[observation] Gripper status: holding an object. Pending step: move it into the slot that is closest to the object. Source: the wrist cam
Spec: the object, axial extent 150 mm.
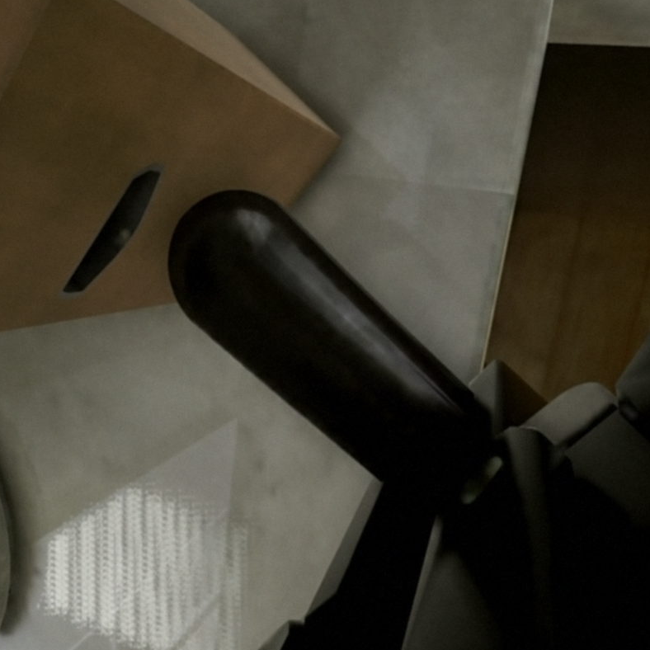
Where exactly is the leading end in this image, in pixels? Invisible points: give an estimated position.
(183, 220)
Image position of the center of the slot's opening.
(115, 234)
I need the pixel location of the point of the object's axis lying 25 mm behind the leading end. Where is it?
(301, 320)
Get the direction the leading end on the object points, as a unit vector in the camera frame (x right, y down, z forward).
[-0.77, -0.64, -0.01]
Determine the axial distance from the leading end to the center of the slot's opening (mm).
5.6
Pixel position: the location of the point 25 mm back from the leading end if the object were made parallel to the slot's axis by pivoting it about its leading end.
(286, 331)
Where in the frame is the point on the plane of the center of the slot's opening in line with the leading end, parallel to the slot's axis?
(160, 197)
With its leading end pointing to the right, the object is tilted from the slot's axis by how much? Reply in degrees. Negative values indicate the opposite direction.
-7
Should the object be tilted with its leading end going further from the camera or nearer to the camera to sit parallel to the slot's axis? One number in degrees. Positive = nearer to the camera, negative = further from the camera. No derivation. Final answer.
-6
